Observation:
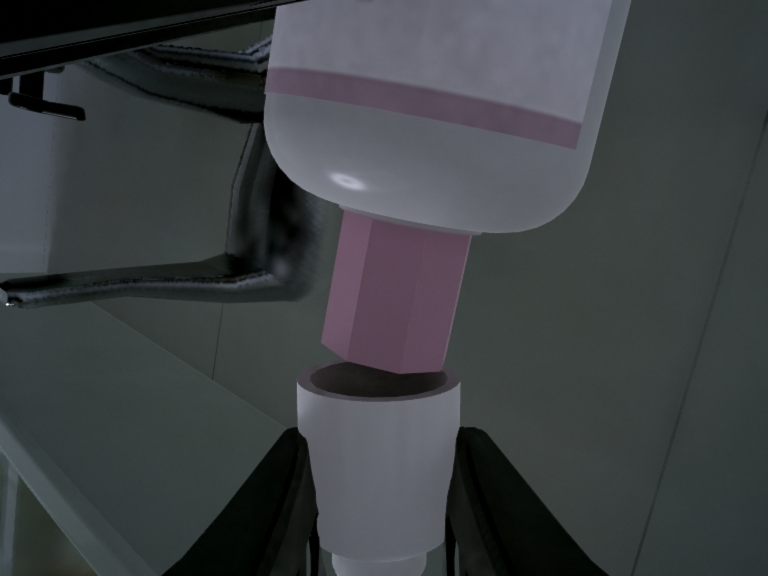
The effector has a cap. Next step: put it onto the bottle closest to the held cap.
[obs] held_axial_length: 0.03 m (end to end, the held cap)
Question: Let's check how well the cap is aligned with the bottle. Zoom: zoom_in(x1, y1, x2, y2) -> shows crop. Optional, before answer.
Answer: zoom_in(150, 186, 540, 576)
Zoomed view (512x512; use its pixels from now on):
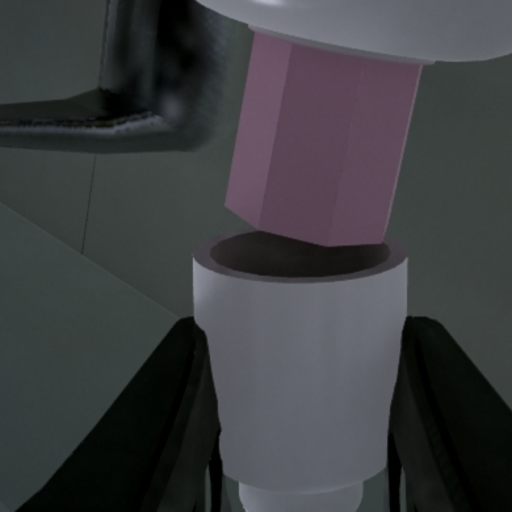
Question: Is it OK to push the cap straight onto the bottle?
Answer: No. Swing the cap's tail end 11° to the left and 3° further from the camera, pivoting on its leading end. Then guide it straight on.
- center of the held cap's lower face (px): (300, 250)
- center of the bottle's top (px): (308, 216)
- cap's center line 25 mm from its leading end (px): (301, 462)
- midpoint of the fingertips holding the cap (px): (300, 367)
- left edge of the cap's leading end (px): (194, 249)
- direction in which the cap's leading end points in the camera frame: [0.00, -0.99, -0.14]
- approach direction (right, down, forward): [0.18, -0.96, -0.21]
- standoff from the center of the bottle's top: 0.004 m
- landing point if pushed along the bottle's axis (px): (306, 216)
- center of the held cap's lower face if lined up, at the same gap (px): (301, 249)
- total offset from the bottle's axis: 0.000 m
